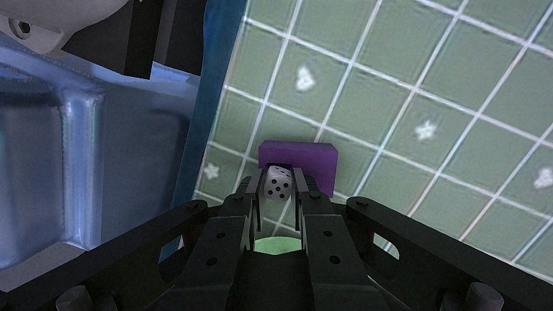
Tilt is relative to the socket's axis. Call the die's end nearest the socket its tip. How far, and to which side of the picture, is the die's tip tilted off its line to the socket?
5° to the left
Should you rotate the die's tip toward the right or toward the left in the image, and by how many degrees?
Toward the right, 5°
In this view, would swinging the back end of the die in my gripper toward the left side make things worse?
No
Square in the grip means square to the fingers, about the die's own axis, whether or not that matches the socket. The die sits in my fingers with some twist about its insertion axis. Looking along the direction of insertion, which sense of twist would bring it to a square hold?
Counterclockwise
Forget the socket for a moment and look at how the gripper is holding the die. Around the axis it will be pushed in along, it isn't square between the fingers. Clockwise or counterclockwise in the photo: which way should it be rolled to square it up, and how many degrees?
counterclockwise, 20 degrees
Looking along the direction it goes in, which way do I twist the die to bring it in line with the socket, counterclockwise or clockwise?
Twist it 16° counterclockwise.
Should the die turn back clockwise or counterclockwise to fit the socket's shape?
counterclockwise
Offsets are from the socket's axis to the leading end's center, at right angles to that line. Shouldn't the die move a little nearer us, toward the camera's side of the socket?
Yes
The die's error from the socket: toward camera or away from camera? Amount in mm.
Away from camera, 1.5 mm.
